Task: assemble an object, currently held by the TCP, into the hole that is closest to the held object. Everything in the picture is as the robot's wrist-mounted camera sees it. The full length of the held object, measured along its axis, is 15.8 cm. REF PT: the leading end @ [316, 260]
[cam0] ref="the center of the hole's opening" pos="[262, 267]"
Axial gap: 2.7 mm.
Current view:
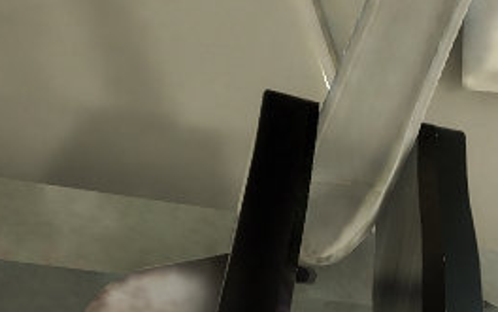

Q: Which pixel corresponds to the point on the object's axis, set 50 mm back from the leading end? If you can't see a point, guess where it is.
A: [400, 50]
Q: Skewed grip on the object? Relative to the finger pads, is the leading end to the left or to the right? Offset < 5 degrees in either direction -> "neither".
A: neither
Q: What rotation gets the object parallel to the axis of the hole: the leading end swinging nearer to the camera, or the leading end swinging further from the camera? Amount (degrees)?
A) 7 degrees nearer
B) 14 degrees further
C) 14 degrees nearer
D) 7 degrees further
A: C
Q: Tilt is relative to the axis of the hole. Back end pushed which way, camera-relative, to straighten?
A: Away from the camera.
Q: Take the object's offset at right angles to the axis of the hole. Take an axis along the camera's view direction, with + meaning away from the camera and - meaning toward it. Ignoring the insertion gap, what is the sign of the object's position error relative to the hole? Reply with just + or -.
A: +
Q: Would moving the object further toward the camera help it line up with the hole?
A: Yes
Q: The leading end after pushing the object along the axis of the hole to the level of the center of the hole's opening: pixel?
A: [312, 272]
